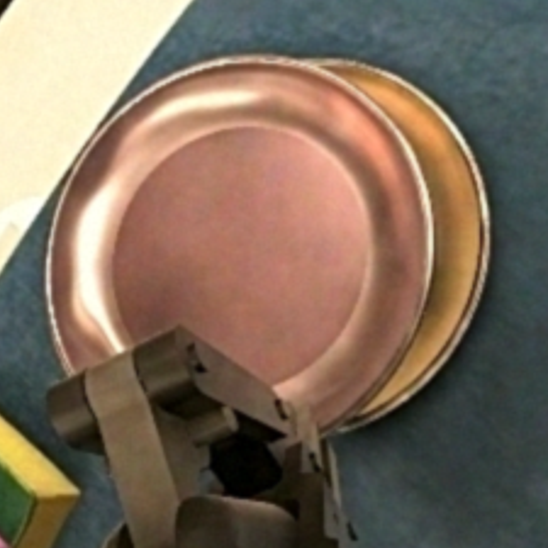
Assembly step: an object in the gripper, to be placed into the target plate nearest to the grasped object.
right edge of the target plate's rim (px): (479, 215)
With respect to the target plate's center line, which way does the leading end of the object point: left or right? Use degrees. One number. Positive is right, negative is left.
-3
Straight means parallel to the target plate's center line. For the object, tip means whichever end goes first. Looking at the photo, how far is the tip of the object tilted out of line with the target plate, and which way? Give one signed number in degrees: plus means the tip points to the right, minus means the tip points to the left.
-3°
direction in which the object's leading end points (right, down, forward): [0.35, 0.16, 0.92]
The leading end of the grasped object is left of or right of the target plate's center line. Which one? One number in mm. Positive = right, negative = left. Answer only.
-16.4
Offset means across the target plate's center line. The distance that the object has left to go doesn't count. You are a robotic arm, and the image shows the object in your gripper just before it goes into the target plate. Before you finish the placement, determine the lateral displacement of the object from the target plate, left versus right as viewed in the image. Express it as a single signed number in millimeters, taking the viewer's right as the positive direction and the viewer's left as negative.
-16.4 mm
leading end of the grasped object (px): (231, 255)
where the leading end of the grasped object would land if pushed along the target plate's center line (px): (241, 261)
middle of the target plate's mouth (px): (285, 235)
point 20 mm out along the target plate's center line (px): (263, 220)
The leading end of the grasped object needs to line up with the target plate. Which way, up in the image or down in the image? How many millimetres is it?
up, 7.4 mm
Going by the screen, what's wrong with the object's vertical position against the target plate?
It's low
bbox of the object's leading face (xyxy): [93, 106, 394, 420]
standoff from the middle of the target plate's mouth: 8.4 mm
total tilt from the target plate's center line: 4°
